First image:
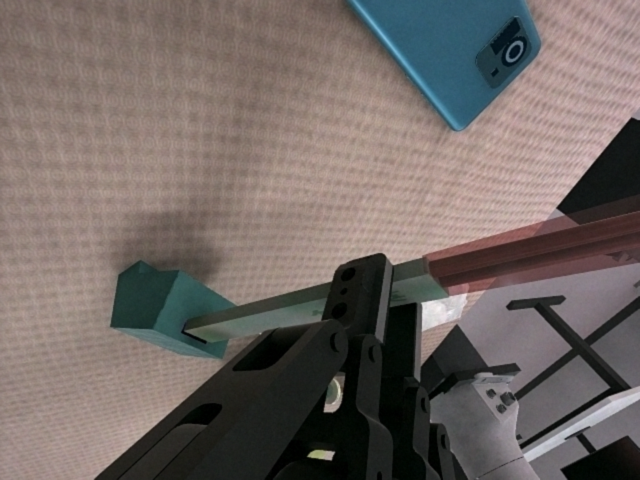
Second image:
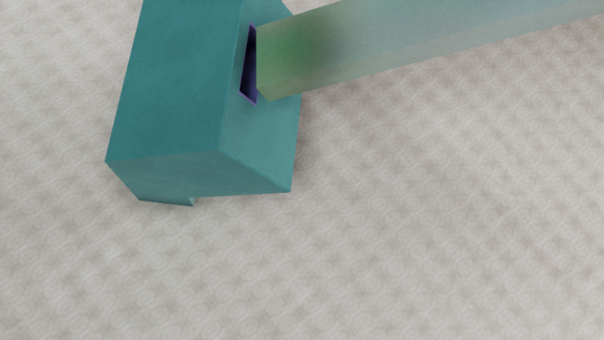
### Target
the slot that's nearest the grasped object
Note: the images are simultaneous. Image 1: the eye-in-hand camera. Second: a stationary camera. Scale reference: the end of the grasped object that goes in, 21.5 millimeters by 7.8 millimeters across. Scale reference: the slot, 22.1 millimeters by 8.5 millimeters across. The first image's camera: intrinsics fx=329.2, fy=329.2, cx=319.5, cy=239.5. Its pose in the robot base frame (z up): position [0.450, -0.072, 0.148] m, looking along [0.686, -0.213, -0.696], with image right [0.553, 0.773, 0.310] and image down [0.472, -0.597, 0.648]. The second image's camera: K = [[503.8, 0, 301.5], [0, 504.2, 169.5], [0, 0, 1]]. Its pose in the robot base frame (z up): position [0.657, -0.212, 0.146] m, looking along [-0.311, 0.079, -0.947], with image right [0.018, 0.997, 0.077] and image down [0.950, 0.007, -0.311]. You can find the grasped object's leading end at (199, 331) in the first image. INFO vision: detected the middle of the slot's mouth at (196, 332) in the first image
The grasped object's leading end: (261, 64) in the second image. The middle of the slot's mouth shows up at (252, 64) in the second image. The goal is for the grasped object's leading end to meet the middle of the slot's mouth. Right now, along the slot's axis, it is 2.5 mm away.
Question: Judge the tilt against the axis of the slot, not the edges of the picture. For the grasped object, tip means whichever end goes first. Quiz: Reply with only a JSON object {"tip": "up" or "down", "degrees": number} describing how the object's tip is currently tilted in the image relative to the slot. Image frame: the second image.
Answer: {"tip": "down", "degrees": 4.4}
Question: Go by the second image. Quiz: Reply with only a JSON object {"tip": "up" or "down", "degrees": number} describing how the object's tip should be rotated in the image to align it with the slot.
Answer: {"tip": "up", "degrees": 4.4}
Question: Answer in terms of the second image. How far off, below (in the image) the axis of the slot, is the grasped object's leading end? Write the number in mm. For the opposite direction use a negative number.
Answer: 0.5
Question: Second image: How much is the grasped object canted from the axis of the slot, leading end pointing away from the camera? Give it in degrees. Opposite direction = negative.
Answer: -11.1
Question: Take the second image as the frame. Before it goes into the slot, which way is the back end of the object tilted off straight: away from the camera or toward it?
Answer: The back end is tilted 11.1° away from the camera.
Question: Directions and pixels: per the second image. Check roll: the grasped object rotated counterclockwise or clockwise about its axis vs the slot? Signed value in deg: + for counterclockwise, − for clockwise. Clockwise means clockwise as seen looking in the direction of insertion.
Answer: -1.3
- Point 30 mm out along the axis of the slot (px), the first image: (230, 334)
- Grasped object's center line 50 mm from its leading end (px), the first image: (252, 319)
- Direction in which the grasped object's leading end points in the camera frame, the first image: [-0.79, 0.28, 0.54]
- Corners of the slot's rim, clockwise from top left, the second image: (249, 24), (265, 39), (255, 104), (239, 90)
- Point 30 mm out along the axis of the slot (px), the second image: (346, 45)
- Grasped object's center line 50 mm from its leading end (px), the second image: (433, 14)
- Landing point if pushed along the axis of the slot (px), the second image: (254, 65)
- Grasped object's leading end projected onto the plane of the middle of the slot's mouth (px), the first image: (196, 331)
